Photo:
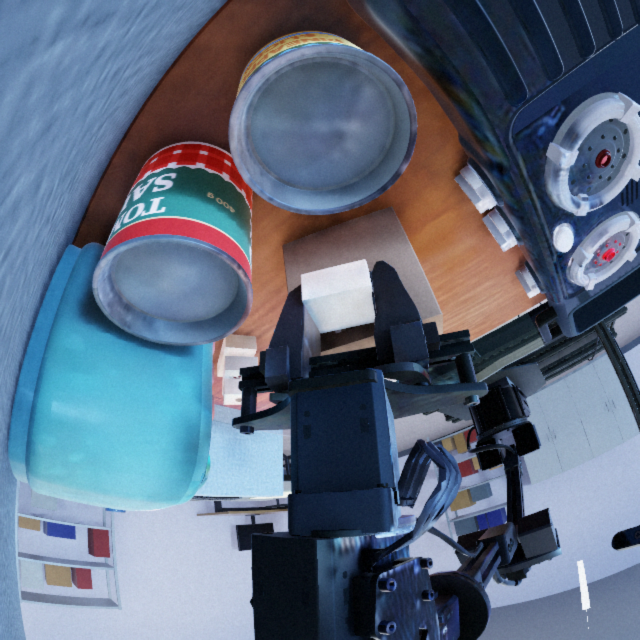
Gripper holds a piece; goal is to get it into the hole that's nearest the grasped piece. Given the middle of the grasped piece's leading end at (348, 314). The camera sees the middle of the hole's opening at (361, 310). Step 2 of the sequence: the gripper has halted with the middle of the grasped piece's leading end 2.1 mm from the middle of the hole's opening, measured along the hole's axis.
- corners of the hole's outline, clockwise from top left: (330, 307), (386, 289), (395, 314), (335, 333)
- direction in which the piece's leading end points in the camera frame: [0.28, 0.52, 0.81]
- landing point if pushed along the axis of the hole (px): (349, 316)

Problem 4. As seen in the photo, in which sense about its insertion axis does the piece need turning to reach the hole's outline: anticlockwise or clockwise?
anticlockwise

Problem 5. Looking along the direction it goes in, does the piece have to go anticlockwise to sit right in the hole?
Yes

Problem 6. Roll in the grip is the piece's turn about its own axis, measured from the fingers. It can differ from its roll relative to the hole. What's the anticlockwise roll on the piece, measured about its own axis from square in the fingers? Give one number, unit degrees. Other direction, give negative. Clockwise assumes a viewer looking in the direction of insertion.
2

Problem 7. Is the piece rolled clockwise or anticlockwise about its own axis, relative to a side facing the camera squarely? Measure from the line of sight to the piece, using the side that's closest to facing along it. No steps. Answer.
clockwise

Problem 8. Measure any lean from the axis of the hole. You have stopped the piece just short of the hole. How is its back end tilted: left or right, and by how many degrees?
Right, 3°

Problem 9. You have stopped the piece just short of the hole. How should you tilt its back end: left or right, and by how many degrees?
Left, 3°
